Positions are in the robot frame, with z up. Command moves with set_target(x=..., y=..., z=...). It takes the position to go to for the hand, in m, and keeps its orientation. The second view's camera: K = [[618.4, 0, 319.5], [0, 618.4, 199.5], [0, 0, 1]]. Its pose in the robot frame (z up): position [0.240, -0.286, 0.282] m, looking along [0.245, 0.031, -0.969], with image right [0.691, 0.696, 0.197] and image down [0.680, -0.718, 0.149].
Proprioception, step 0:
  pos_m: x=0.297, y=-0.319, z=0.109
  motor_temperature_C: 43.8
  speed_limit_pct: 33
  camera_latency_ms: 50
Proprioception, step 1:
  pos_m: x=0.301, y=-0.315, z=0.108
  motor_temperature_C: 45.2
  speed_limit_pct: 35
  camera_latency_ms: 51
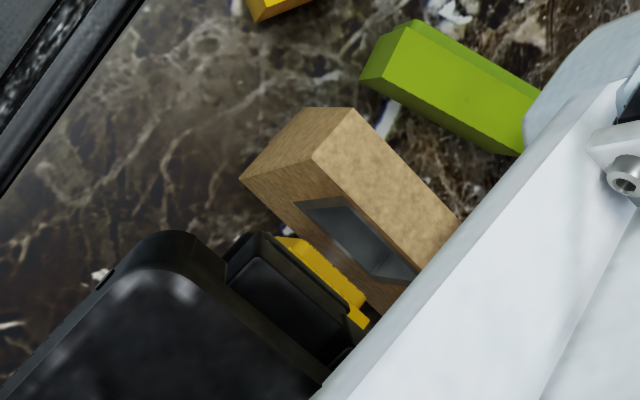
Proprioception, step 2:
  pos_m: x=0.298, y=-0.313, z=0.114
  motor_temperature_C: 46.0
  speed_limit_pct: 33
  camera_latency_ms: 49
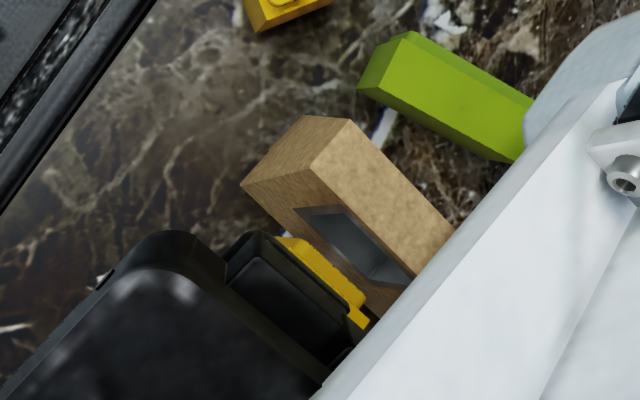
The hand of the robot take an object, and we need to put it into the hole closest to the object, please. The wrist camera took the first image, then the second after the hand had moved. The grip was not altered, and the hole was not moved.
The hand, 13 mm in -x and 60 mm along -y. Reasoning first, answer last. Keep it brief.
Now at x=0.298, y=-0.313, z=0.114
Move by x=-0.013, y=-0.060, z=0.000
x: 0.298 - 0.013 = 0.285
y: -0.313 - 0.060 = -0.373
z: 0.114 + 0.000 = 0.114
=> set_target(x=0.285, y=-0.373, z=0.114)
